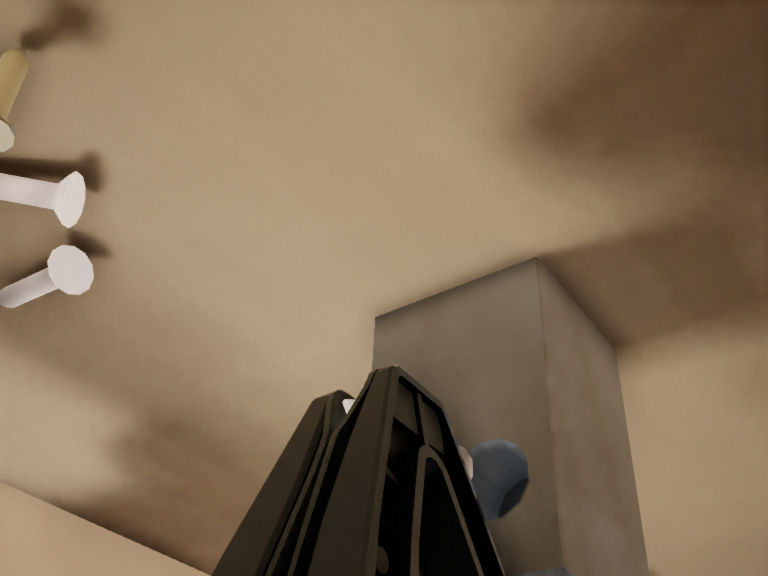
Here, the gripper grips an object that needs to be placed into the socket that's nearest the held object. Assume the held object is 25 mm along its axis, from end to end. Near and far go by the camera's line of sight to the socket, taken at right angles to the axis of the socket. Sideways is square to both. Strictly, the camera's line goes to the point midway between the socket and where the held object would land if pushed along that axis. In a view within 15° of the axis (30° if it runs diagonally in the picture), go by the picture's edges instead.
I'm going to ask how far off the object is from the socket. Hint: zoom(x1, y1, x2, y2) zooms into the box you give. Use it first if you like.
zoom(320, 276, 620, 576)
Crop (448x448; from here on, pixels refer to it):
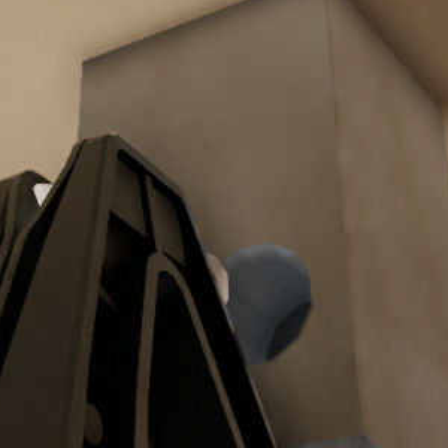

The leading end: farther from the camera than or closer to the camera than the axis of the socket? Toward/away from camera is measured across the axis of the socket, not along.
closer

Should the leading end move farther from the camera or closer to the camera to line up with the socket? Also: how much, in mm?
farther, 3.0 mm

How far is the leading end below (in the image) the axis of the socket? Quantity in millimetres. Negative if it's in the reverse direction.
+3.5

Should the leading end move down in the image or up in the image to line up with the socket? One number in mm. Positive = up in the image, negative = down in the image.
+3.5

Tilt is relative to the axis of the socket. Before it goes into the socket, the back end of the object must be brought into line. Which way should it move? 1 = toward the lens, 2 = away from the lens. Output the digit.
2

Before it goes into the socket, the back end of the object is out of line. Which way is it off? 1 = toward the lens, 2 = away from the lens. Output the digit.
1
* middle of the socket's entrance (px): (253, 303)
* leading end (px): (187, 297)
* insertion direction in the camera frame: [0.57, 0.52, 0.63]
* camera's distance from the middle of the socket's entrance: 13.9 cm
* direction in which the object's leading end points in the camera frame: [0.55, 0.51, 0.66]
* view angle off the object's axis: 38°

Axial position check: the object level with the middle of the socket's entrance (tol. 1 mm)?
no
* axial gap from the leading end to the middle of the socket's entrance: 13.0 mm
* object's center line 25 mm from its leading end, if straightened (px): (34, 184)
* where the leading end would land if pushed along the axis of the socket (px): (252, 345)
